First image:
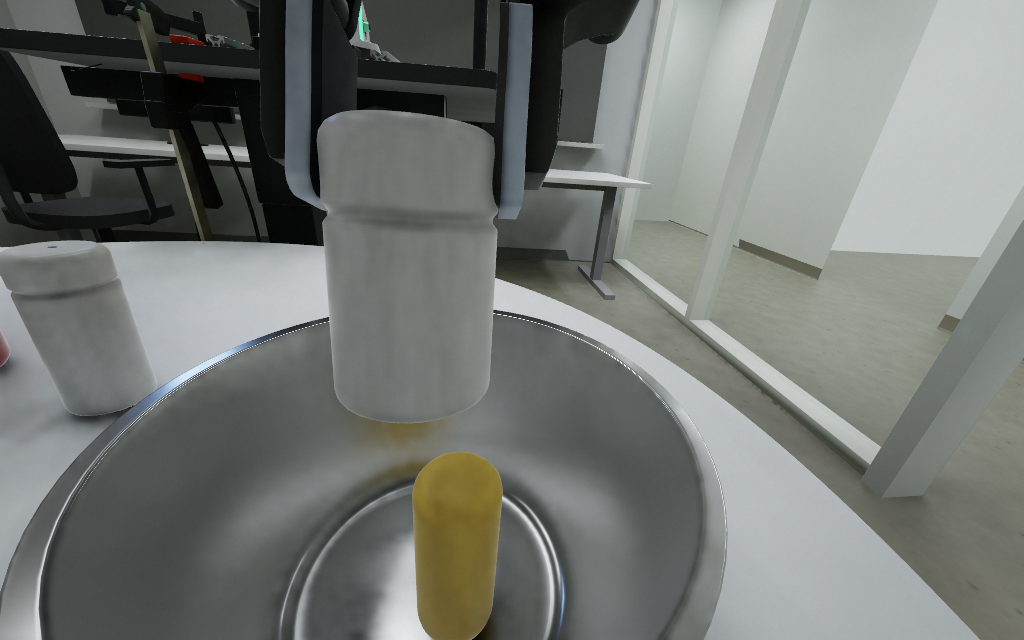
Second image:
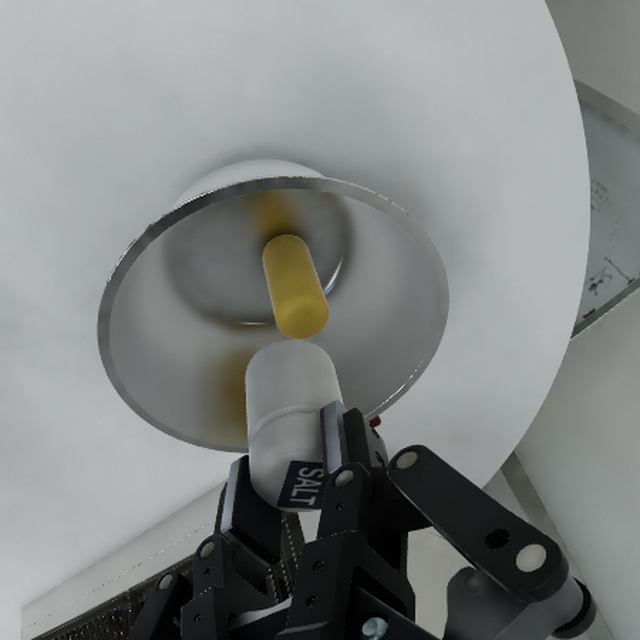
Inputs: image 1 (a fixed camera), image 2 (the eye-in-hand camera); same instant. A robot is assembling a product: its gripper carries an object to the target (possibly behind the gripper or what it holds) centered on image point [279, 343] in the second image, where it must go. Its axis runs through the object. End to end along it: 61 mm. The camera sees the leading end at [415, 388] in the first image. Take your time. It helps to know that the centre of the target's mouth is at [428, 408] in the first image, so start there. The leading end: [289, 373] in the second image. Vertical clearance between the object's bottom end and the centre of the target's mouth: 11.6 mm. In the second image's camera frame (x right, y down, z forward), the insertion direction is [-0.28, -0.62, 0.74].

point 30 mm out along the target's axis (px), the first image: [426, 310]
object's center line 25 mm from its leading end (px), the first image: [414, 291]
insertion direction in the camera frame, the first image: [-0.07, 0.91, 0.41]
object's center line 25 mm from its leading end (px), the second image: [295, 414]
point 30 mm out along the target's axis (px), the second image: [291, 395]
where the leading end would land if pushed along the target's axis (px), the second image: [285, 354]
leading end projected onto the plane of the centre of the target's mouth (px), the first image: [417, 424]
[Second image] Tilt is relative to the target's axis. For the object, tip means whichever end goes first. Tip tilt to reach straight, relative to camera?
7° toward the camera.
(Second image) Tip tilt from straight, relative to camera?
7° away from the camera.
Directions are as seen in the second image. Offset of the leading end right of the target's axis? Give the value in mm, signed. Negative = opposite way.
+1.4
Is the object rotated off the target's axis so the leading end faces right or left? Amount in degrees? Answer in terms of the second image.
4 degrees right
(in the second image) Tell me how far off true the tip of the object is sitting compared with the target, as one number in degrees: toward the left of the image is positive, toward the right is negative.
-4°
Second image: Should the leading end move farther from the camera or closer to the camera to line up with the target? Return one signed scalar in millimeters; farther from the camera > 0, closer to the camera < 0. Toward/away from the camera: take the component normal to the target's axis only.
-7.0
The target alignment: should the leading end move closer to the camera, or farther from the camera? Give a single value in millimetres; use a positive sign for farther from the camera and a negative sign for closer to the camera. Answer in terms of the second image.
-7.0
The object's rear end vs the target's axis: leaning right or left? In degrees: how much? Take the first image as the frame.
1 degree right
